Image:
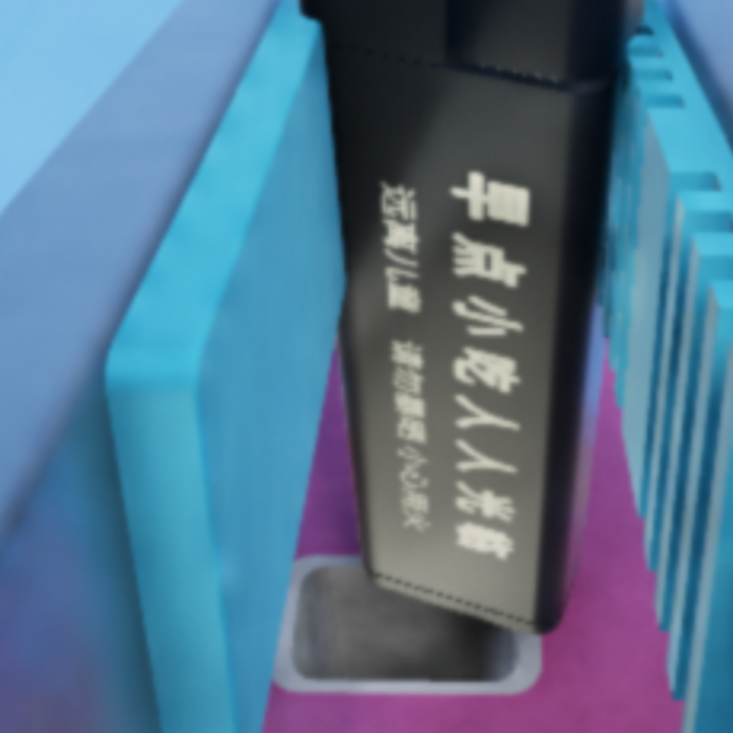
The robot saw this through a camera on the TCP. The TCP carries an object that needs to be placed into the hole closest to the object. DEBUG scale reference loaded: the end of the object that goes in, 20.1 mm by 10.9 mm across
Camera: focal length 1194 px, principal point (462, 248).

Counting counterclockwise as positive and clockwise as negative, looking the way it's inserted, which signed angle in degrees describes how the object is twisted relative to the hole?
-19°

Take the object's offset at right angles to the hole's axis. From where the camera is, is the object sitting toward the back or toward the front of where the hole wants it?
back

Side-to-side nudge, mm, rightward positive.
-6.4 mm

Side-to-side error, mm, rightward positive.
6.4 mm

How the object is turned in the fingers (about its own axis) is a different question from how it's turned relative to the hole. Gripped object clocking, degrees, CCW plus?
-19°

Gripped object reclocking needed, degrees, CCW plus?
+19°

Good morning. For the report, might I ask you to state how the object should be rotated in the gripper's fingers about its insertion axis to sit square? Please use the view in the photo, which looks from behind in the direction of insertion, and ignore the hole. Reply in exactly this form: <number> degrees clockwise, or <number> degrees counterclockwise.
19 degrees counterclockwise
